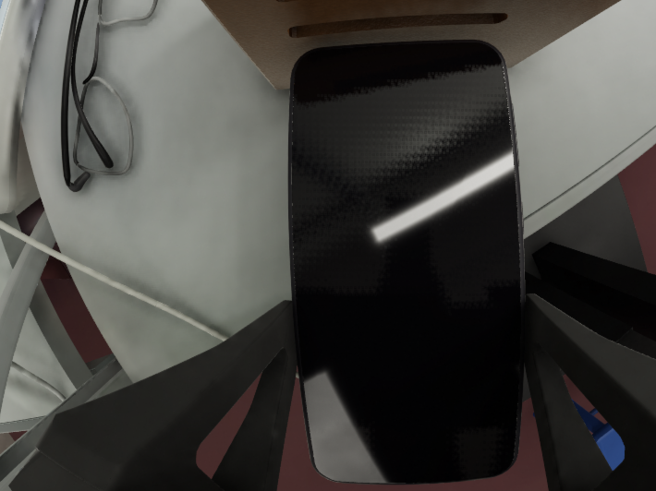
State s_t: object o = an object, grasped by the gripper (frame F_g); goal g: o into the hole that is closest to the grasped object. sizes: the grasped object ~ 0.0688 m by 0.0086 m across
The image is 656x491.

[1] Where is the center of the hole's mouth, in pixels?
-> [403, 21]
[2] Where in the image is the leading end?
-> [397, 44]
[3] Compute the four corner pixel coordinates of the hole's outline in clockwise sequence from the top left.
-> [286, 27], [512, 13], [501, 23], [290, 38]
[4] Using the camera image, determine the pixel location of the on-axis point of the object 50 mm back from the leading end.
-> [404, 204]
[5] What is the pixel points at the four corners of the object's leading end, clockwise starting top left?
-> [306, 45], [489, 37], [484, 47], [312, 56]
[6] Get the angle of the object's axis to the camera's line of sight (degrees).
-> 63°
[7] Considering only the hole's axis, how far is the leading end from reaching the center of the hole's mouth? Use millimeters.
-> 5 mm
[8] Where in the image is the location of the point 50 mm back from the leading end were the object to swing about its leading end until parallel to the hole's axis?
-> [418, 202]
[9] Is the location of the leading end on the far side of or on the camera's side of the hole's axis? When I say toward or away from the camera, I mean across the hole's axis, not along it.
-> Far side
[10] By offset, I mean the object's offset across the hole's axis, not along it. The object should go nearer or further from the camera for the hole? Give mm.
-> Nearer, 7 mm.
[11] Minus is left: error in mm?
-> -3 mm
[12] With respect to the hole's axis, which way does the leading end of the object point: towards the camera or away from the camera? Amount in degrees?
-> Away, 9°
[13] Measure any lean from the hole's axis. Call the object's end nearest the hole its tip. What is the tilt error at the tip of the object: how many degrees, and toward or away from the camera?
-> 9° away from the camera
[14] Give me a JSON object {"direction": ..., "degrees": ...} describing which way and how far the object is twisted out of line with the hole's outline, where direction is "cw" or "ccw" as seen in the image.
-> {"direction": "ccw", "degrees": 9}
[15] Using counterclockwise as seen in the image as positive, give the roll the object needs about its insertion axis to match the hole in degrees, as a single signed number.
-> -9
